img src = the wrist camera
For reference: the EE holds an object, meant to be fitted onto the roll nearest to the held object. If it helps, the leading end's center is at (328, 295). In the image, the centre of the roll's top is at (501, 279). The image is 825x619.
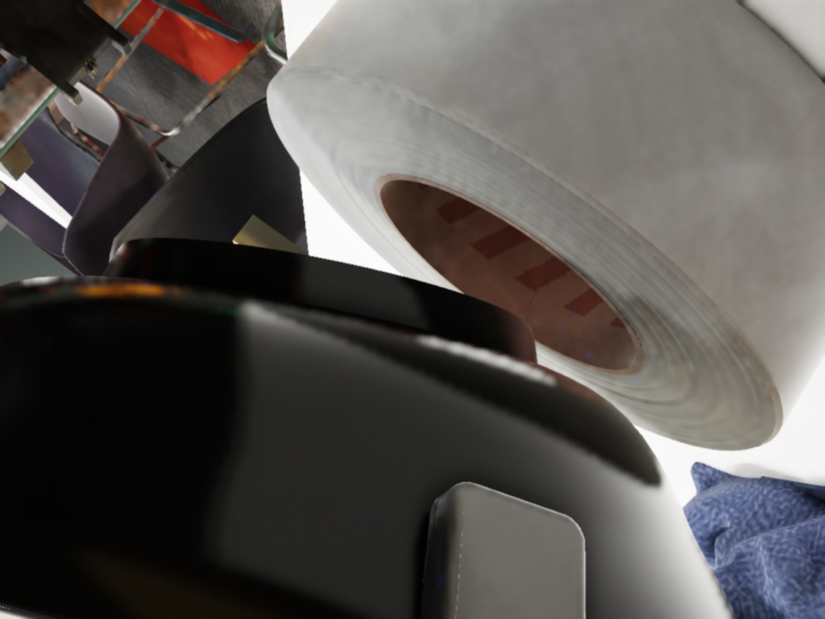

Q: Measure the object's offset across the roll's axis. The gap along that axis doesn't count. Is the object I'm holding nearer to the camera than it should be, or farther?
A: It's nearer than it should be.
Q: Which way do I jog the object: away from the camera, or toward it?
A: away
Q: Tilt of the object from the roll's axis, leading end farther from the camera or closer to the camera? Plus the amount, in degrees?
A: Closer, 1°
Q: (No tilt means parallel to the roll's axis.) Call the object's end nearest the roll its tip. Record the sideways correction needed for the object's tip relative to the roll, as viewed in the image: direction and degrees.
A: Right, 25°
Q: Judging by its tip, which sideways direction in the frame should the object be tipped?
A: Right
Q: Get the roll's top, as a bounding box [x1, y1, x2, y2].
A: [265, 74, 777, 452]
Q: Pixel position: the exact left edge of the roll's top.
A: (263, 102)
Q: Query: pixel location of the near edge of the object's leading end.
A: (335, 257)
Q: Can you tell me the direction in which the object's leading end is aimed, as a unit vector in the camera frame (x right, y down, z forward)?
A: [0.19, -0.97, 0.15]
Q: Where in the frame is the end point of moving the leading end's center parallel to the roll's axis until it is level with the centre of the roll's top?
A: (404, 195)
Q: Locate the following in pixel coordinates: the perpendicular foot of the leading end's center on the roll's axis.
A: (430, 377)
